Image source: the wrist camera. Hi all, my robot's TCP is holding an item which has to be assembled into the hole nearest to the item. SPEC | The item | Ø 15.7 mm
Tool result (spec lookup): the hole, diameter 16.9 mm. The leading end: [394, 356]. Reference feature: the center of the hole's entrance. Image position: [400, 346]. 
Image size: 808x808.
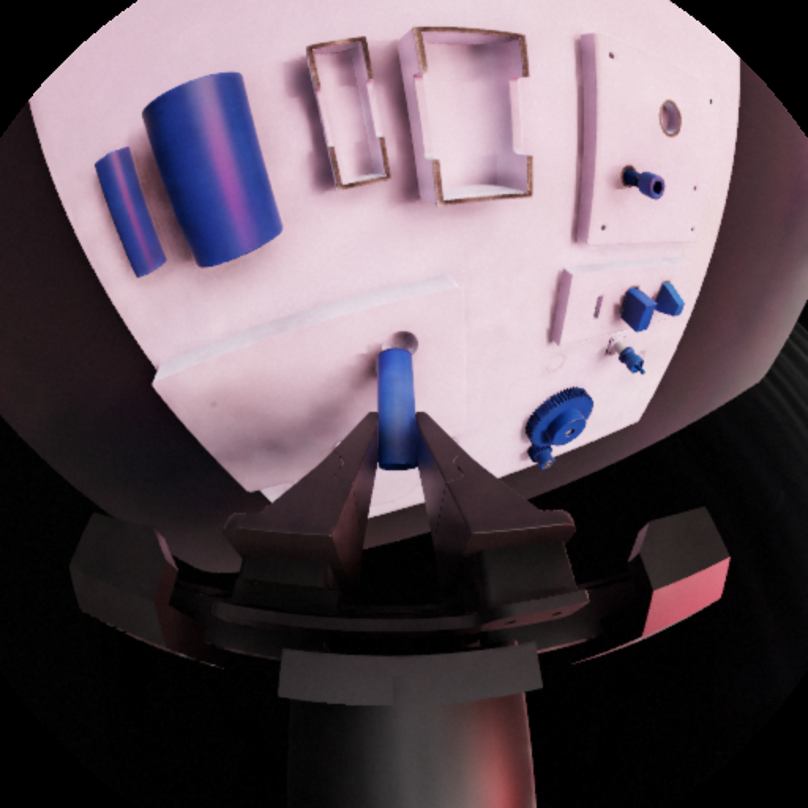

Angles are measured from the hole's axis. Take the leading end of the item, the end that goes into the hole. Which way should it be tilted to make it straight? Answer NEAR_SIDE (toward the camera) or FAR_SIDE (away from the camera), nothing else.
FAR_SIDE

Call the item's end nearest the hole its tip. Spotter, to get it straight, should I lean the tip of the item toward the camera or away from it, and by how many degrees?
Away from the camera, 18°

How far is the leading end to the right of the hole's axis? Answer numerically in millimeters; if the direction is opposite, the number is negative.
-4.0

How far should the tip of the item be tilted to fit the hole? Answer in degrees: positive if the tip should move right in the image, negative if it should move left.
-17°

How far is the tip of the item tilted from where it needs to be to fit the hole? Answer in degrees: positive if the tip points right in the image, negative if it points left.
+17°
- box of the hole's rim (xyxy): [382, 331, 418, 361]
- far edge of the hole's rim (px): [405, 359]
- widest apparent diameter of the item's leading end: 35 px
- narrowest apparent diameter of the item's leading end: 18 px
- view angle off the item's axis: 60 deg
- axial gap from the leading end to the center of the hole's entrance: 5.8 mm
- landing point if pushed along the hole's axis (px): [391, 348]
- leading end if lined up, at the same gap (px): [403, 354]
